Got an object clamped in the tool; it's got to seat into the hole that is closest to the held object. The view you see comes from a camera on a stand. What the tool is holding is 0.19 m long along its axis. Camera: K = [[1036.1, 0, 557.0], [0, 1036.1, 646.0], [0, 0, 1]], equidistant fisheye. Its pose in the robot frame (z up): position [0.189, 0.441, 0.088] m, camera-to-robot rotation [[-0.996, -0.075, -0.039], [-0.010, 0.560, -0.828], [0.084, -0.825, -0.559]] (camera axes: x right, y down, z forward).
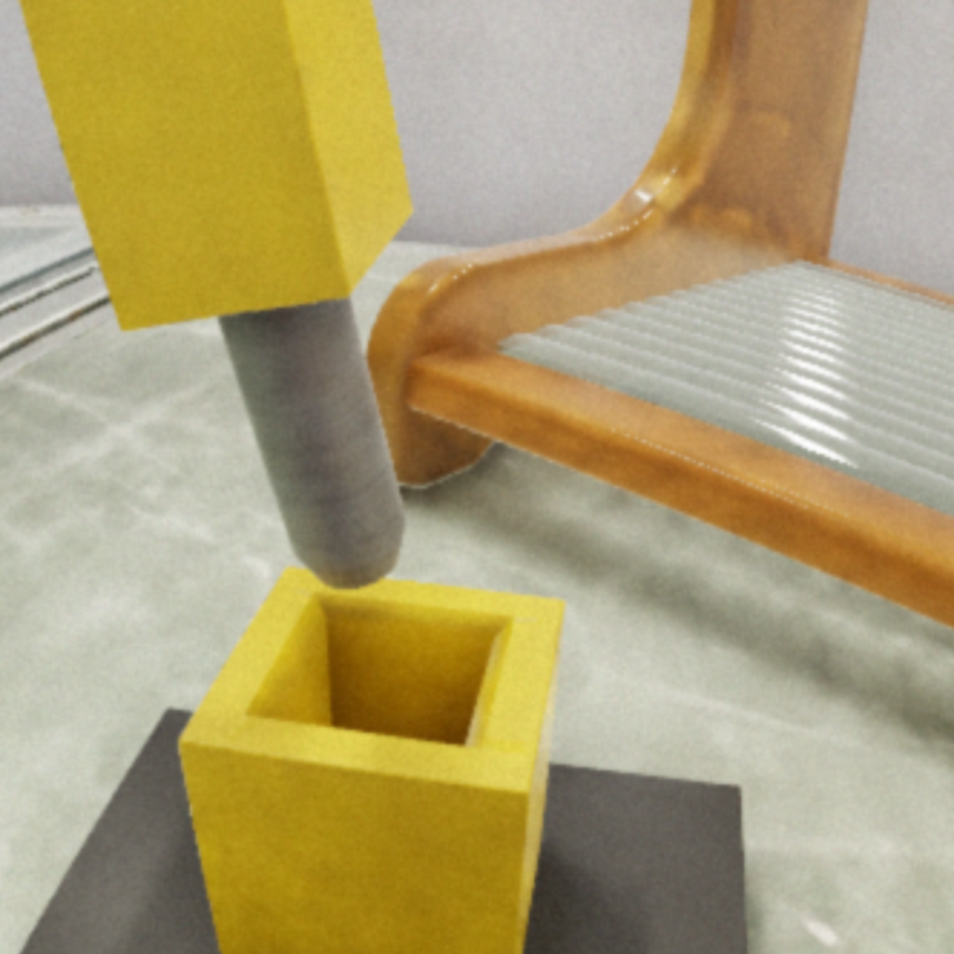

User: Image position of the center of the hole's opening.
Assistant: (388, 662)
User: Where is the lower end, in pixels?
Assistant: (359, 566)
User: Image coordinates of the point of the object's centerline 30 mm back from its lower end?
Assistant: (240, 140)
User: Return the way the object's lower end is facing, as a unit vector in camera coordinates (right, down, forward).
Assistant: [0.13, 0.75, 0.65]
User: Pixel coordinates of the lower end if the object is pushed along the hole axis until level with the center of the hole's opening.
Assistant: (362, 704)
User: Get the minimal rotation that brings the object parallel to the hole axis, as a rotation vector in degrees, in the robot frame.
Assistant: [7, -12, 0]
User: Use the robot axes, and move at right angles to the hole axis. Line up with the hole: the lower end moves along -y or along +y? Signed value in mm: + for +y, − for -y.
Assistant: -5.7
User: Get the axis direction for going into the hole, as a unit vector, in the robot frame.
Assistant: [0.00, 0.00, -1.00]
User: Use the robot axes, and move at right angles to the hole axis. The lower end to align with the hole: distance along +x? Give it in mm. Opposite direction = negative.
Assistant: -1.1
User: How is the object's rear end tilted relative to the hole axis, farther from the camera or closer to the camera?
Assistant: Closer
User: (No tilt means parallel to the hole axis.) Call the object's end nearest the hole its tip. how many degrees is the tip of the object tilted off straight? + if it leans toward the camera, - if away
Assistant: -4.9°
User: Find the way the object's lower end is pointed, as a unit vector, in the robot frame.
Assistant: [-0.21, -0.12, -0.97]
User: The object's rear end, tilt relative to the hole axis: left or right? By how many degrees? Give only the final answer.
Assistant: Left, 13.1 deg
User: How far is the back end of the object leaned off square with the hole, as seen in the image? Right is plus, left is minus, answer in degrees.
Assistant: -13.1°
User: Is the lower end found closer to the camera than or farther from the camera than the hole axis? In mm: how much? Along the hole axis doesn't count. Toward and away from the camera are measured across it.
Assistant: Closer, 5.5 mm
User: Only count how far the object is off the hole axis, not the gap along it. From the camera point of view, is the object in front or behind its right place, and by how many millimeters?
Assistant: In front, 5.5 mm
